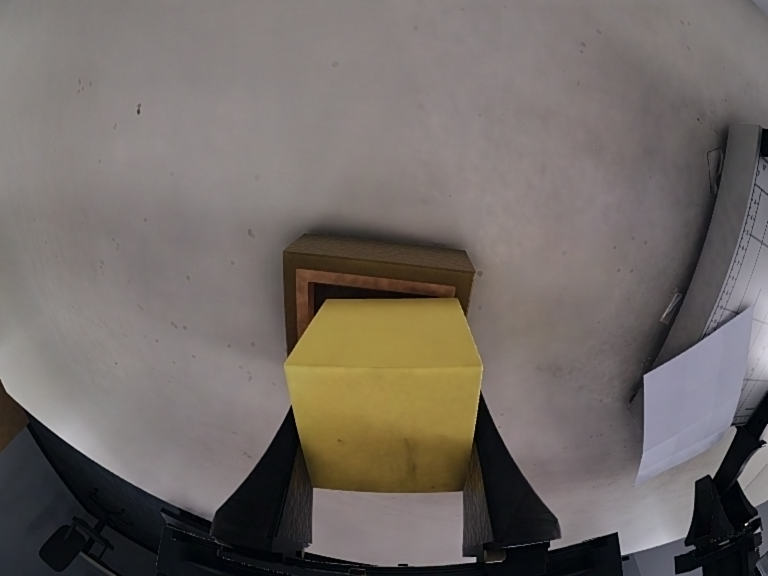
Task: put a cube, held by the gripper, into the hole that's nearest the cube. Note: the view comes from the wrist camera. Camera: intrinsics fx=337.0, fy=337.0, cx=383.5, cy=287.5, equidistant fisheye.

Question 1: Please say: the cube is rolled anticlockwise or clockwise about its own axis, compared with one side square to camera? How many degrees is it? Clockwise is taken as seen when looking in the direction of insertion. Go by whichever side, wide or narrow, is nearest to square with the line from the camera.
anticlockwise, 5.6°
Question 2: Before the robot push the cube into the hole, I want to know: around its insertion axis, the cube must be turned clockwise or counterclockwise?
Clockwise
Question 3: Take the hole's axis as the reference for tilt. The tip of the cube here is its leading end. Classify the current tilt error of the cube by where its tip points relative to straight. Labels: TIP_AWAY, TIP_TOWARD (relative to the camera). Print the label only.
TIP_AWAY
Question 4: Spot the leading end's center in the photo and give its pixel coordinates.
[392, 356]
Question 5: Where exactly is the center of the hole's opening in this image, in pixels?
[369, 345]
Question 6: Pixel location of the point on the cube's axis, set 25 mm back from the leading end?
[390, 386]
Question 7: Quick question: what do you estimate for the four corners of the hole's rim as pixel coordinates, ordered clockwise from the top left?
[307, 281], [441, 296], [422, 398], [310, 384]
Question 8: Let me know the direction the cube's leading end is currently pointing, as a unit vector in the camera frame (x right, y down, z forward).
[0.07, -0.31, 0.95]
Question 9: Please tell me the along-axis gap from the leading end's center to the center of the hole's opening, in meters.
0.0032 m
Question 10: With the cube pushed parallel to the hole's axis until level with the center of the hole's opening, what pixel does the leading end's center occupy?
[393, 352]
